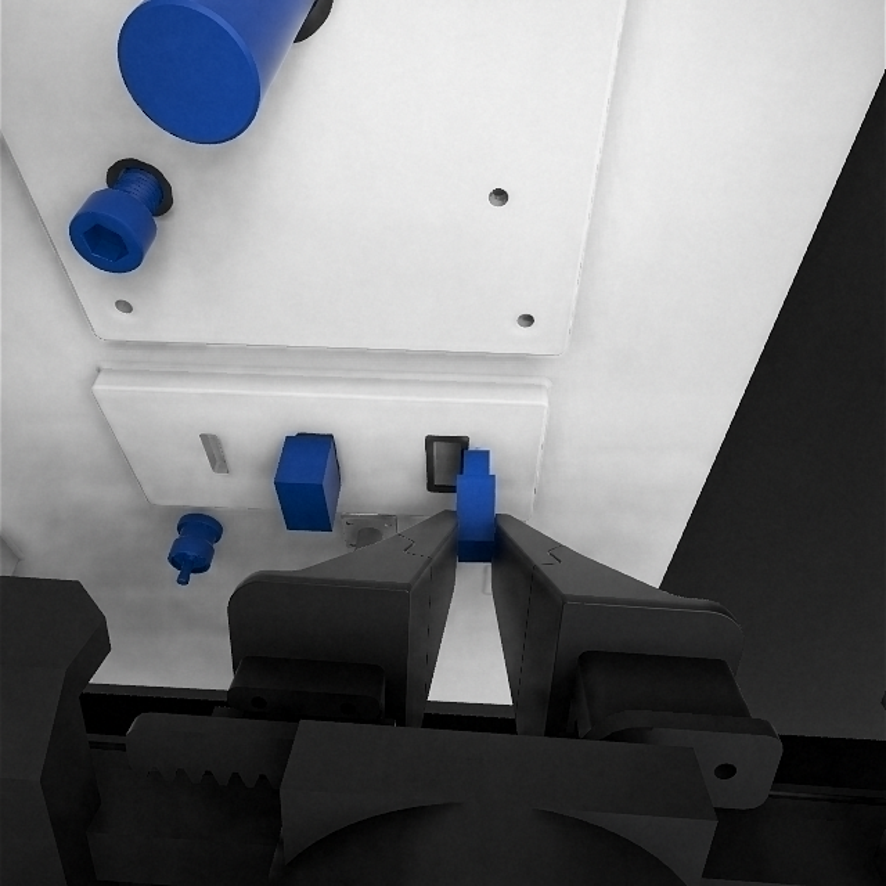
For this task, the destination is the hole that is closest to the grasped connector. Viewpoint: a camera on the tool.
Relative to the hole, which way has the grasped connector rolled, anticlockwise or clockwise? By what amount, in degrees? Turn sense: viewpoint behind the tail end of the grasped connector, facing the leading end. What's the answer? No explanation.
3.6° anticlockwise

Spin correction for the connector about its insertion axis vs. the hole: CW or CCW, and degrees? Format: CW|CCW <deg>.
CW 3.6

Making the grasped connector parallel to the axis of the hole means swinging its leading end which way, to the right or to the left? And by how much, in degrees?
0.0°

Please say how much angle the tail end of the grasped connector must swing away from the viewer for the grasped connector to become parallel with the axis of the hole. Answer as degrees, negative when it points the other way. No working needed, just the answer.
+1.2

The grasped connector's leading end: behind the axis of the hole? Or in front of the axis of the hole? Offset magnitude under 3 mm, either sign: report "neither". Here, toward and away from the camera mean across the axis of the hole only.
neither

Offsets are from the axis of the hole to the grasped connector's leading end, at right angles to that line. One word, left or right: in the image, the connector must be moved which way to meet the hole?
left

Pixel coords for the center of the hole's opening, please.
(447, 465)

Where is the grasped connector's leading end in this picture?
(477, 472)

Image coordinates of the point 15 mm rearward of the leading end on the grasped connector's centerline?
(476, 517)

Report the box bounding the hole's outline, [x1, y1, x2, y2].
[433, 441, 461, 488]

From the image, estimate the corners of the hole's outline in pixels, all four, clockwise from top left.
(433, 441), (461, 442), (460, 488), (433, 487)

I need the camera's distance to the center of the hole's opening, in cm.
19.7 cm

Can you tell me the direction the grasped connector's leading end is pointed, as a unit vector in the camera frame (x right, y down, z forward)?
[0.05, -0.73, 0.68]

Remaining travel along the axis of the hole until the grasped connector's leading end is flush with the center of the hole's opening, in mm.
2.3 mm

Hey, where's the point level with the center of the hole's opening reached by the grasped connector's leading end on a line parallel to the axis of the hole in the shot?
(477, 466)
